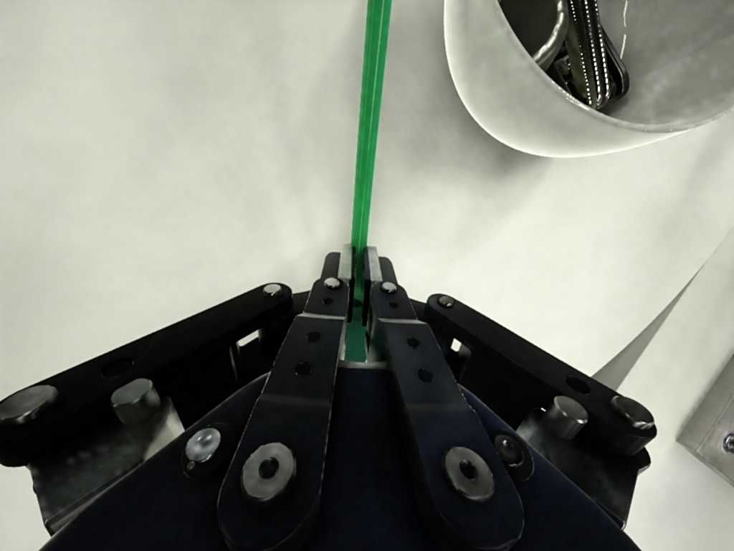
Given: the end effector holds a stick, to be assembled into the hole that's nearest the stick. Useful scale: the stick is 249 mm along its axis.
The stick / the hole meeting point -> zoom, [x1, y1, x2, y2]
[310, 230, 410, 330]
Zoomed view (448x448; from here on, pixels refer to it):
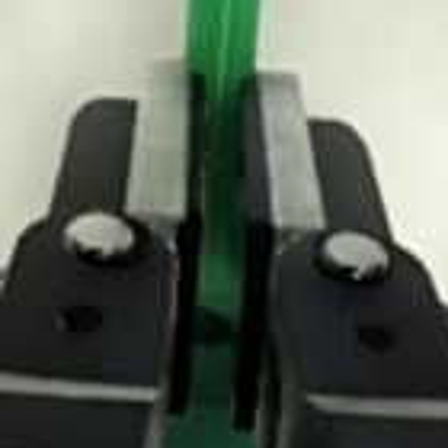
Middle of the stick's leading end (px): (202, 275)
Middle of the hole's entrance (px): (192, 324)
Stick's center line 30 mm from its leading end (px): (225, 33)
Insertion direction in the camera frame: [-0.23, 0.90, 0.38]
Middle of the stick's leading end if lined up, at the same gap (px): (203, 277)
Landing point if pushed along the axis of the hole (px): (191, 321)
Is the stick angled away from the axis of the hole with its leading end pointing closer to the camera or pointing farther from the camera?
Farther
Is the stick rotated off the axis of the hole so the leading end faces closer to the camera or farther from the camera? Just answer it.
Farther
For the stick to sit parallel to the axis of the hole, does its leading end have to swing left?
Yes
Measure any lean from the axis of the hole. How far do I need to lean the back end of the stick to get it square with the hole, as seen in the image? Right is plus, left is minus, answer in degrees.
7°
